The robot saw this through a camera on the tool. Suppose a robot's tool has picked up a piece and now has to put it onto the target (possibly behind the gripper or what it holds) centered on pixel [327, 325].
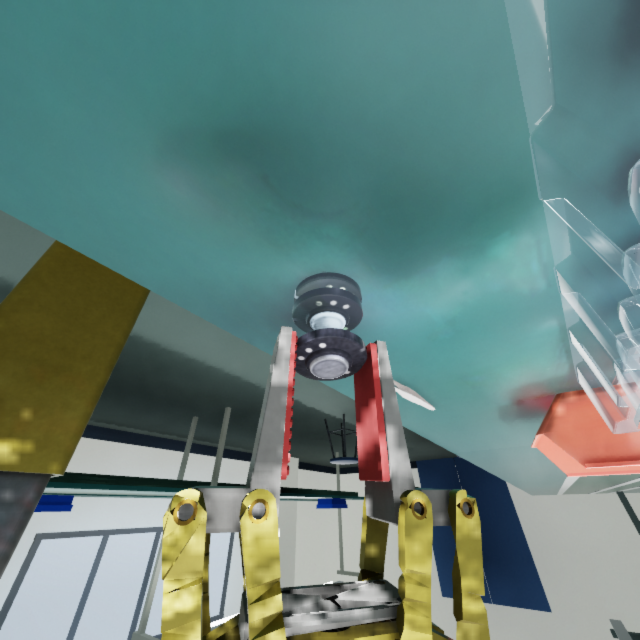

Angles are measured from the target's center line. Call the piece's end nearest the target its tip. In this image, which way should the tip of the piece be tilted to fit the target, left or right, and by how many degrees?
Right, 2 degrees

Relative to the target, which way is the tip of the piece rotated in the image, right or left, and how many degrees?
Left, 2 degrees

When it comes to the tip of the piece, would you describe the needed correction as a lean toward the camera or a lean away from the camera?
Toward

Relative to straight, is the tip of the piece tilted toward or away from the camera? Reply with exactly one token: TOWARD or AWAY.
AWAY

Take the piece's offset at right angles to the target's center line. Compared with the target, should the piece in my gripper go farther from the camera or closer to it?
It should go closer to the camera.

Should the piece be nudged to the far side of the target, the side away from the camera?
No
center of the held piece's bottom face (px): [328, 352]
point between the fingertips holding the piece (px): [328, 349]
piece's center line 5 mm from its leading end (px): [328, 360]
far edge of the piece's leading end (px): [328, 372]
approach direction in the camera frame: [-0.01, -0.82, 0.58]
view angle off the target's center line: 56°
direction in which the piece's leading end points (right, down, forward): [-0.03, -0.73, 0.68]
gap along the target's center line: 14 mm
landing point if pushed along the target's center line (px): [327, 328]
